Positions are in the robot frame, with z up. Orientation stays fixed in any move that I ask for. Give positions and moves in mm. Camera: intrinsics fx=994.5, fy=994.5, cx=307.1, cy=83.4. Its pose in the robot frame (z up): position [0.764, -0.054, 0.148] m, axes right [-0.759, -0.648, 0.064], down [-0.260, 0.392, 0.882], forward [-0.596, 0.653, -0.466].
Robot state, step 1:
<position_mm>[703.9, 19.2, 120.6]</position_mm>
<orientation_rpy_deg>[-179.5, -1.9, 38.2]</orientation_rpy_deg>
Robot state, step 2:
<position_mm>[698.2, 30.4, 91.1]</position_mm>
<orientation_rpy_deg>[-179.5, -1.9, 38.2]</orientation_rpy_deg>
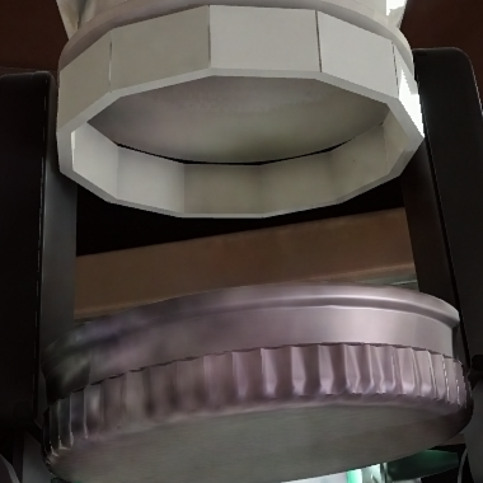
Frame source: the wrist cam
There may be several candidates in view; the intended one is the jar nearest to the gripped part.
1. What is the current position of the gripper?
[698.2, 30.4, 91.1]

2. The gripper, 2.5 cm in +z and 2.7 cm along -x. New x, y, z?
[671.2, 30.4, 116.1]

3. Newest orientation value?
[-179.5, -1.9, 38.2]

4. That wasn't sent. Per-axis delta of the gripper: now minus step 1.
[-5.7, 11.2, -29.5]

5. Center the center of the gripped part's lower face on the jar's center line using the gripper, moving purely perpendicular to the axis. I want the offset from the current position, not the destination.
[6.0, -6.7, 0.0]
